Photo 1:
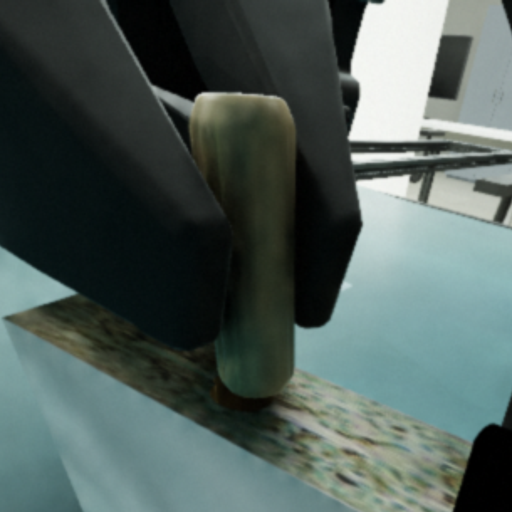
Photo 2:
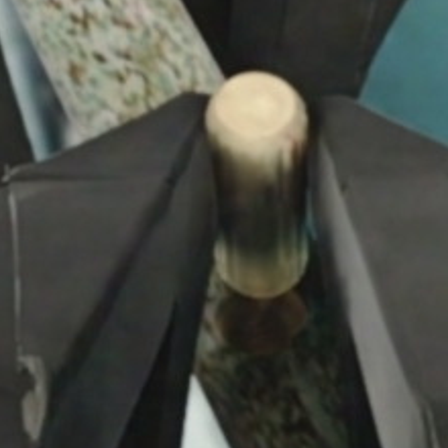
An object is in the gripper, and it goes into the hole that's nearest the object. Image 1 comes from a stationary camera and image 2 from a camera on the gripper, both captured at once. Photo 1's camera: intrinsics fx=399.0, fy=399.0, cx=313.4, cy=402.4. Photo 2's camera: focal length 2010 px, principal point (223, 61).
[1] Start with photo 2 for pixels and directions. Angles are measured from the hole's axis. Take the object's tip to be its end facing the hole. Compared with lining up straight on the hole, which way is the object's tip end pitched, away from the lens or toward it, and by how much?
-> Away from the lens, 6°

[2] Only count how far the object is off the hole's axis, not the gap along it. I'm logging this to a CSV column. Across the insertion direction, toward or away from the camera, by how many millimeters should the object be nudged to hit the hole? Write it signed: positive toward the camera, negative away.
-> 3

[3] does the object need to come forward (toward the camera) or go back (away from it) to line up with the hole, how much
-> forward, 3 mm

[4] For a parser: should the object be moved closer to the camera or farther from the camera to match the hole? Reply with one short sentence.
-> It should be moved closer to the camera.
